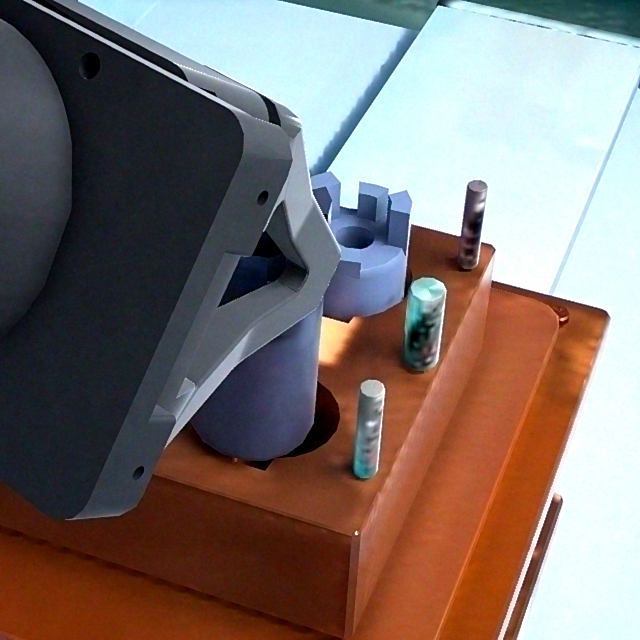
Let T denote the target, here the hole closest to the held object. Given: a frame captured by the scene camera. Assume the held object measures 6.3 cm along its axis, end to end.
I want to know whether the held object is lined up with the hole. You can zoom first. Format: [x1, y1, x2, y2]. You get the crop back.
[60, 140, 450, 530]
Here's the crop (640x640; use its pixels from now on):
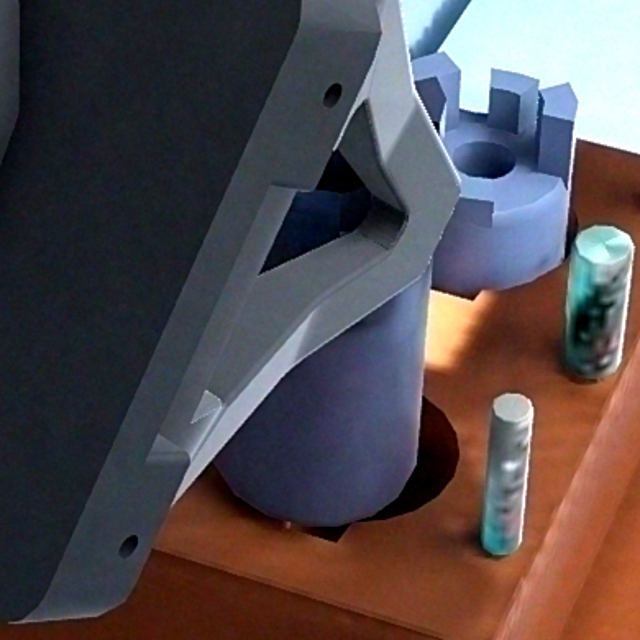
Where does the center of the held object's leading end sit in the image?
[313, 458]
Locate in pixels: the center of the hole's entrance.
[355, 458]
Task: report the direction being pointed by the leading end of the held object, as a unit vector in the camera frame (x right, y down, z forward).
[-0.06, 0.77, 0.63]
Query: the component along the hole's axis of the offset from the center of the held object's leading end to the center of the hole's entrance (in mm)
1.7 mm
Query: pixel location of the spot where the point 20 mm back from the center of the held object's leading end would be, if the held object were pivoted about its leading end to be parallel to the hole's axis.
[314, 354]
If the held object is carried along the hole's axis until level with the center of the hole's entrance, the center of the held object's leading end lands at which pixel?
[313, 467]
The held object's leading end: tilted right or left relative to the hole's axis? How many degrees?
left, 1.4°
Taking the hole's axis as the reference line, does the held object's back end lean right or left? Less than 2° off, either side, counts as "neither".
neither
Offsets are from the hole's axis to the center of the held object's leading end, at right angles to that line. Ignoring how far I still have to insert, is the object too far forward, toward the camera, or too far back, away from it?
It's too far forward.
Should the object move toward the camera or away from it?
away
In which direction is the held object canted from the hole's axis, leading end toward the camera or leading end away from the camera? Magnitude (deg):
toward, 1.2°
